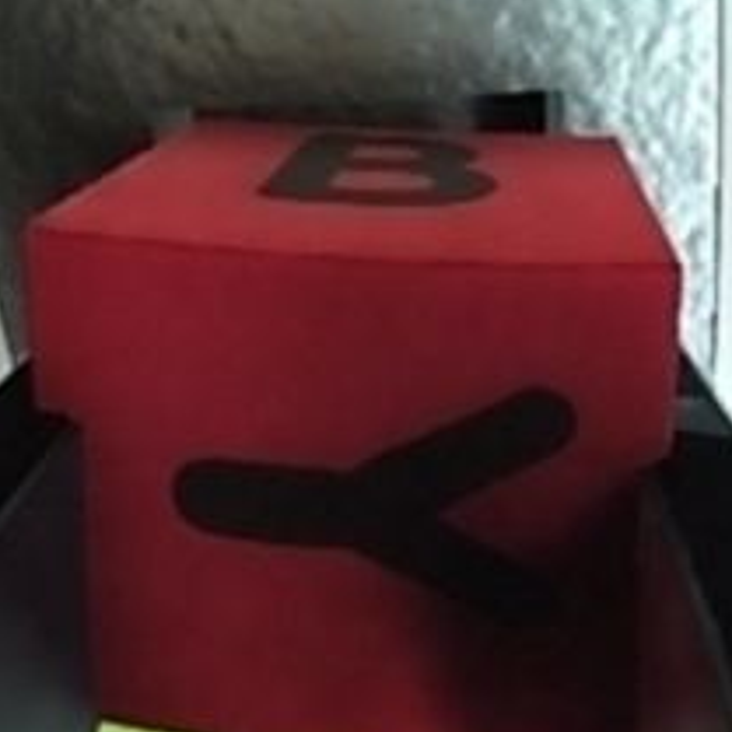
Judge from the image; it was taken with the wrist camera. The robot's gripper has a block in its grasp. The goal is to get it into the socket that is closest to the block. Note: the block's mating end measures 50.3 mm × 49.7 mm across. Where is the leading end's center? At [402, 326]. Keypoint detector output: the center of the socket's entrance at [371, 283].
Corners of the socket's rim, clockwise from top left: [150, 109], [563, 88], [572, 423], [207, 439]
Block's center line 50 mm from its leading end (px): [345, 537]
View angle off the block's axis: 21°
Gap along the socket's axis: 9.5 mm
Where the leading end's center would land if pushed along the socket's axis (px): [402, 288]

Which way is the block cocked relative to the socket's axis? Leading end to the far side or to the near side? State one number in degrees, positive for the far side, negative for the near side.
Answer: 10

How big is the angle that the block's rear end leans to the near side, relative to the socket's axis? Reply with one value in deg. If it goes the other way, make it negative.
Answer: 10

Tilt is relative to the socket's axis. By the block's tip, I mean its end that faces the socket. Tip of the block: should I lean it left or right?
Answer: Left.

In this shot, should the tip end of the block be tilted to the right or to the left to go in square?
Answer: It should be tilted to the left.

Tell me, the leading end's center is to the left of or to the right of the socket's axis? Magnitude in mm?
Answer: Right, 4.1 mm

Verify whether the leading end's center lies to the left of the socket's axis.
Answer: No

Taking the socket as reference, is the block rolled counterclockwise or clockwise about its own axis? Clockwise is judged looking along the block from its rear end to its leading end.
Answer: Clockwise
